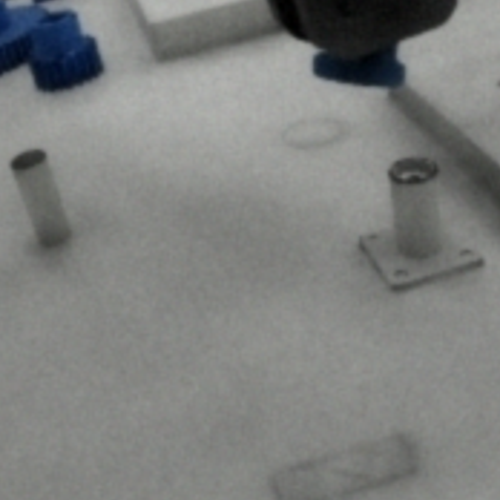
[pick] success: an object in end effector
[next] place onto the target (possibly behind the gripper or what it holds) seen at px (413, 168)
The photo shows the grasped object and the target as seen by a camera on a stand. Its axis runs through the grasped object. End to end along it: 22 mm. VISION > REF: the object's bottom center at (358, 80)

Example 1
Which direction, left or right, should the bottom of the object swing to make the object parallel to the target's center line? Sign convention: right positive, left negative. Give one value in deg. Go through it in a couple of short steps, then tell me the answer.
Bottom at (358, 80)
10 mm back along its center line: (365, 15)
If it were straight, that would be at (349, 19)
The difference has a component of 16.1 px right
At about 6.62 px/mm, that's 16.1 / 6.62 = 2.4 mm
Its top leans asin(2.4 / 10) = 14° that way, so its bottom points left
=> 14

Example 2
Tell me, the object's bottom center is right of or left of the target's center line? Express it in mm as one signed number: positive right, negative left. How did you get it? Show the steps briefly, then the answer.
Bottom at (358, 80), target at (413, 168)
Gap along the axis ≈ 17.8 mm
Pushed straight on, it lands at (371, 180)
Its miss has a component of 42.8 px left
Scale that way ≈ 6.04 px/mm
Offset = 42.8 / 6.04 = 7.1 mm
=> -7.1

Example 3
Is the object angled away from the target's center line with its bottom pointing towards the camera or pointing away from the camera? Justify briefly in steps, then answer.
If it were straight, the object would be seen about 67° from end-on
It's seen about 83° from end-on
Its top leans 83 - 67 = 16° away from the camera, so its bottom points towards the camera
=> towards

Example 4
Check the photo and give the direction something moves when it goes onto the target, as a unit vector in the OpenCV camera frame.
[0.22, 0.81, 0.54]

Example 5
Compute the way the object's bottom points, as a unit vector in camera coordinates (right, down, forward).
[-0.07, 0.93, 0.35]

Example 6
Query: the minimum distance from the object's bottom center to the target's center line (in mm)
7.5 mm
